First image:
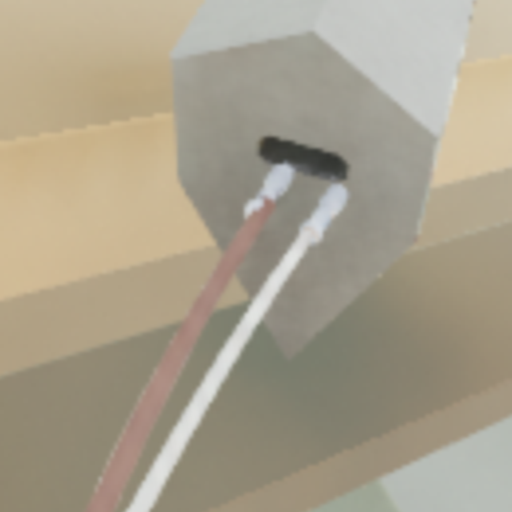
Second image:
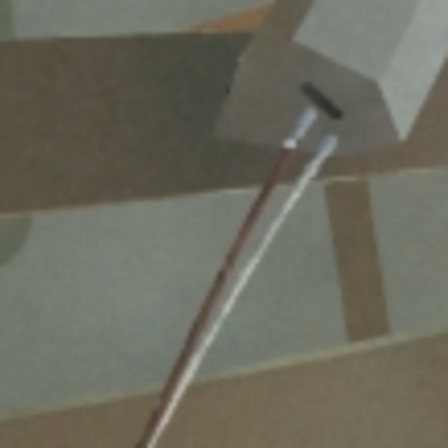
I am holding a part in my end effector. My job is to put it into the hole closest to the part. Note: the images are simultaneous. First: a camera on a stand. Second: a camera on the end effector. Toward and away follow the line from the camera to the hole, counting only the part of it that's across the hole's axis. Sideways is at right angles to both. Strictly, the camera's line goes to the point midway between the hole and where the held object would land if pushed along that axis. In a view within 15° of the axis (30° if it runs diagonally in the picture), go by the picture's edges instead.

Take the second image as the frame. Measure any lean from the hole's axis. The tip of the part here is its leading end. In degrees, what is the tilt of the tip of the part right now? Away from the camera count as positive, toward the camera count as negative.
+8°
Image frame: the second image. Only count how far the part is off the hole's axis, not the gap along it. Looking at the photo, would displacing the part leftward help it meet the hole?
Yes
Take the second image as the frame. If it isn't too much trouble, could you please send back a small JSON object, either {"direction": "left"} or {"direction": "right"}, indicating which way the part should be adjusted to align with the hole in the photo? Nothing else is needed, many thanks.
{"direction": "left"}
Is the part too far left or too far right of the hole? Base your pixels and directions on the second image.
right
